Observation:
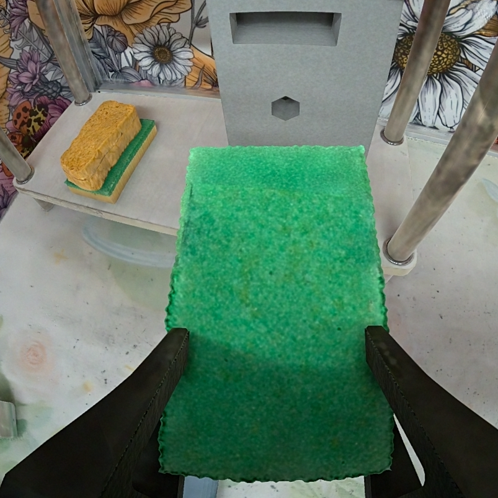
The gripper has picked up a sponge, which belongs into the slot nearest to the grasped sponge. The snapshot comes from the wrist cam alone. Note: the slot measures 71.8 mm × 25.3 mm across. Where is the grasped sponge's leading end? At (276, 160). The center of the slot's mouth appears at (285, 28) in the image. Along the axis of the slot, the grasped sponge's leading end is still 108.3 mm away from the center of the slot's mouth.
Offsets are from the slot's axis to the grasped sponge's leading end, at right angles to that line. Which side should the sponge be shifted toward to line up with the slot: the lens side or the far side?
the lens side
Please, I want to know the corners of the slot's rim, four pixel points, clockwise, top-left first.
(229, 12), (341, 12), (338, 46), (232, 46)
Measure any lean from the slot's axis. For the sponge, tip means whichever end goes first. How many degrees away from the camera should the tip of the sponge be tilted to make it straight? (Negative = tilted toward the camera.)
6°
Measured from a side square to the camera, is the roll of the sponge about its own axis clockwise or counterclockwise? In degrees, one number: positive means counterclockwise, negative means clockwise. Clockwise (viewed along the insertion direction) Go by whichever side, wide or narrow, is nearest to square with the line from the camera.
1
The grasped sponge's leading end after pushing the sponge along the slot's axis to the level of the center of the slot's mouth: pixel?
(278, 39)
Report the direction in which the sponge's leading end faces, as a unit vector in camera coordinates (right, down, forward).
[0.02, -0.85, 0.53]
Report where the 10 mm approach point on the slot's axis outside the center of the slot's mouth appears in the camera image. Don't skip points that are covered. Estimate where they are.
(285, 35)
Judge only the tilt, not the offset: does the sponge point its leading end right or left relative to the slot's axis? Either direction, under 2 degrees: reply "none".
none
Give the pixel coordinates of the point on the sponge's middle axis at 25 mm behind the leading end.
(276, 215)
